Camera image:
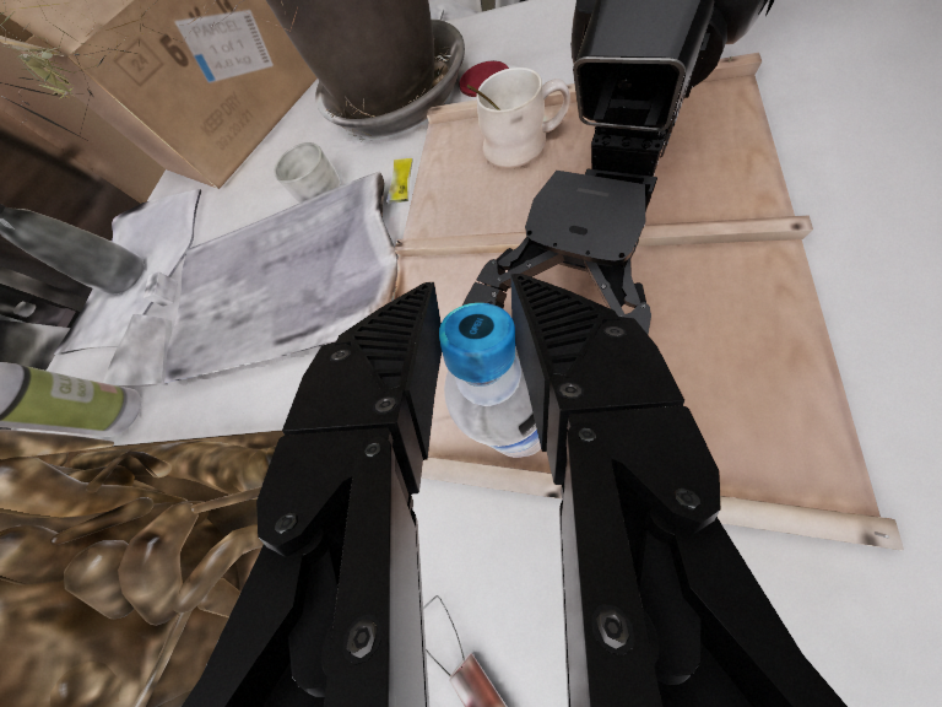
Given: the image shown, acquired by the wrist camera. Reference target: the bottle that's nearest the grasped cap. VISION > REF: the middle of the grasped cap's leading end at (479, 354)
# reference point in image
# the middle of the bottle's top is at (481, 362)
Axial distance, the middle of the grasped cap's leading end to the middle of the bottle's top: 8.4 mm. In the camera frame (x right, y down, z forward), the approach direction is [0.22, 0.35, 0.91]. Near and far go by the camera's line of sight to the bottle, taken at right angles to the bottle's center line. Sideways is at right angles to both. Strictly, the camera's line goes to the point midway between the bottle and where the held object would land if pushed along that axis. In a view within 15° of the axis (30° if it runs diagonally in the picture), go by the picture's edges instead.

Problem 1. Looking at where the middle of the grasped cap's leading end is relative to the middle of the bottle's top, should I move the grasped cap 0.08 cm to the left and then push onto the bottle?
No. Swing the grasped cap's upper end 15 degrees to the left and 15 degrees nearer to the camera, pivoting on its lower end. Then make that move, and guide it straight on.
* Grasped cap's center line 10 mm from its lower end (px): (477, 338)
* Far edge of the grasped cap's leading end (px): (464, 331)
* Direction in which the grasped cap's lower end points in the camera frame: [0.09, 0.65, 0.76]
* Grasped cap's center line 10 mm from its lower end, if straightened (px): (474, 345)
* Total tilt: 21 degrees
